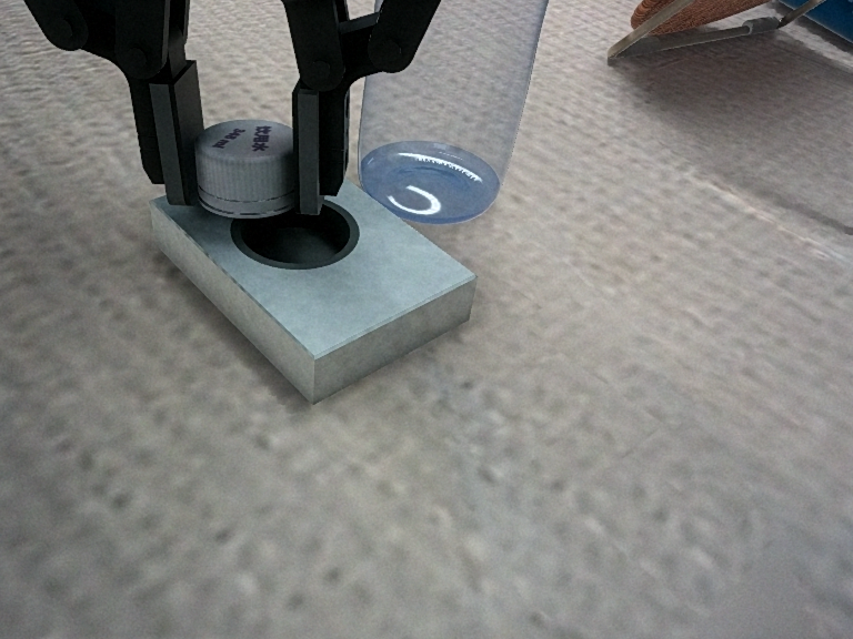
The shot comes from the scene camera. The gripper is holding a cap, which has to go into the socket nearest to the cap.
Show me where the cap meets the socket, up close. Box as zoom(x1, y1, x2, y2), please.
zoom(40, 0, 420, 380)
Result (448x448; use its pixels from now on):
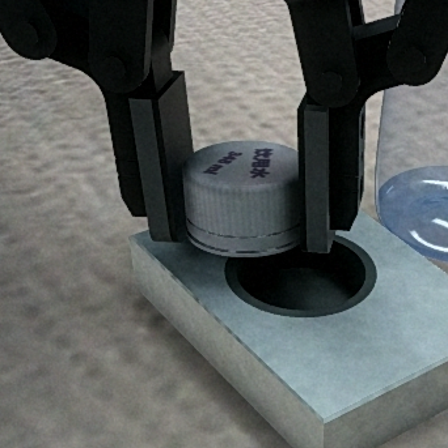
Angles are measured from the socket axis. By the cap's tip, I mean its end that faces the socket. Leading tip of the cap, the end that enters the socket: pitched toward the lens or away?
Toward the lens
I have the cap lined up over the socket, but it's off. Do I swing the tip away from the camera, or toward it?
Away from the camera.
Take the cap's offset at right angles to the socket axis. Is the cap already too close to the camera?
No
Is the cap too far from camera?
Yes
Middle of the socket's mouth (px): [301, 270]
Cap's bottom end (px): [249, 228]
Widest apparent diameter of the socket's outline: 129 px
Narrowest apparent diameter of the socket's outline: 75 px
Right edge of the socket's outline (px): [366, 271]
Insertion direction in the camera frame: [-0.12, 0.74, 0.66]
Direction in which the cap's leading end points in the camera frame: [-0.06, 0.81, 0.58]
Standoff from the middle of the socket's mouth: 0.008 m
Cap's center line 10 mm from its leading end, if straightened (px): [248, 195]
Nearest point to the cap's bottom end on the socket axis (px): [302, 245]
